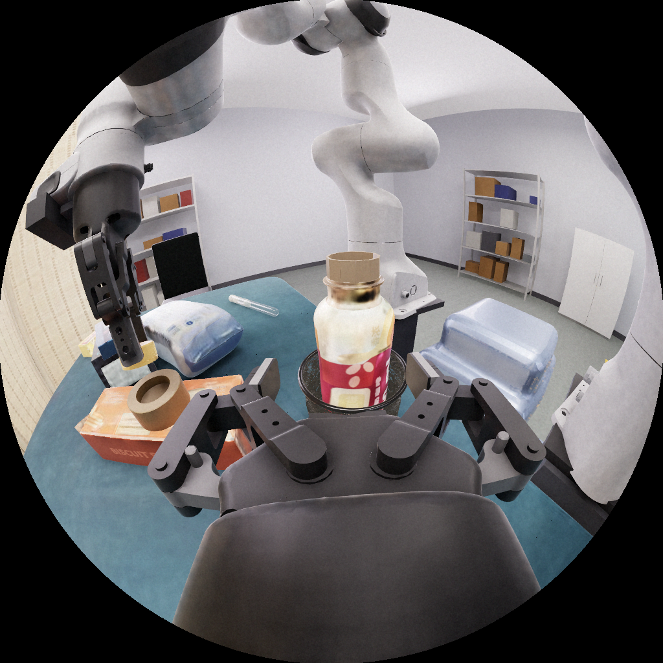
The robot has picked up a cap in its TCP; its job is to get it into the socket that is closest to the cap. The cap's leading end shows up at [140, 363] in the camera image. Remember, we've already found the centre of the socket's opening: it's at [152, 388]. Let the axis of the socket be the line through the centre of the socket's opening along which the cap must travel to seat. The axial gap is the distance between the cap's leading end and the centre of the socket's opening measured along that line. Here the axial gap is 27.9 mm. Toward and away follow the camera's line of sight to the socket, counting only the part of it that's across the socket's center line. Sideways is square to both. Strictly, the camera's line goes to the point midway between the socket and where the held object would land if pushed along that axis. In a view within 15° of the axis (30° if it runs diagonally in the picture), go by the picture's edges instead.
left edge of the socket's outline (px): [136, 399]
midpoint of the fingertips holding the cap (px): [136, 352]
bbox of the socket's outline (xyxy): [136, 375, 169, 403]
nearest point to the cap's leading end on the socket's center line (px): [139, 365]
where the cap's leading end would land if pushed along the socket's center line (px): [152, 385]
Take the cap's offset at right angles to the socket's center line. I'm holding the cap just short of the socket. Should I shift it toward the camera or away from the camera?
I should shift it toward the camera.
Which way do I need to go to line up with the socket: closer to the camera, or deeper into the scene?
Closer to the camera.
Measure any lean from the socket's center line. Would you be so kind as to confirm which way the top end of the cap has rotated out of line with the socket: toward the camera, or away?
Away
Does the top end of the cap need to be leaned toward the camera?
Yes
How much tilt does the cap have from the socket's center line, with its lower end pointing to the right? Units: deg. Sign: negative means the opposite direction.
-10.3
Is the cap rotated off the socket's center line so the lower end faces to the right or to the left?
left
